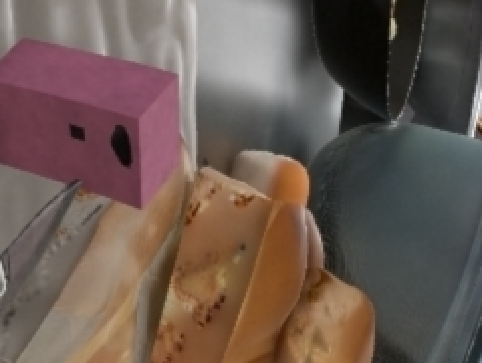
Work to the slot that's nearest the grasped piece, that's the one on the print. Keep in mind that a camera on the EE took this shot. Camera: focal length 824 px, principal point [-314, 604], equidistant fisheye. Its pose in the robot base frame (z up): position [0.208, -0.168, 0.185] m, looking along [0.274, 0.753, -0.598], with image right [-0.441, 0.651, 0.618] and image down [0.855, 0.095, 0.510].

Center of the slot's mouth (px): [120, 145]
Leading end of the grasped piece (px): [79, 182]
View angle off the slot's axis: 42°
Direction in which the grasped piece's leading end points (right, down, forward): [0.62, -0.71, 0.32]
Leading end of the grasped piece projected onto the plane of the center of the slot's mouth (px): [122, 134]
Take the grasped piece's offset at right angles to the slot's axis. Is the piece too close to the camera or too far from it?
Too close
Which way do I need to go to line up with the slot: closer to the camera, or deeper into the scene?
Deeper into the scene.
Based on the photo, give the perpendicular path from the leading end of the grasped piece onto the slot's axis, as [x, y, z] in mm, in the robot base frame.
[1.9, 4.2, -1.1]
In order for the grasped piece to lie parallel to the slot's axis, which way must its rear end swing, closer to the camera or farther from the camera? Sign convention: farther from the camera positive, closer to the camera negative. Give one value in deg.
15
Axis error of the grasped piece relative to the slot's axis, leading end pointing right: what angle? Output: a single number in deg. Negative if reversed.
-1
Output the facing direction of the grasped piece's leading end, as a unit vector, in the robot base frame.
[-0.80, 0.58, -0.17]
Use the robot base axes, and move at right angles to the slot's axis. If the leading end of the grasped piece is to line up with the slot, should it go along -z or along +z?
-z
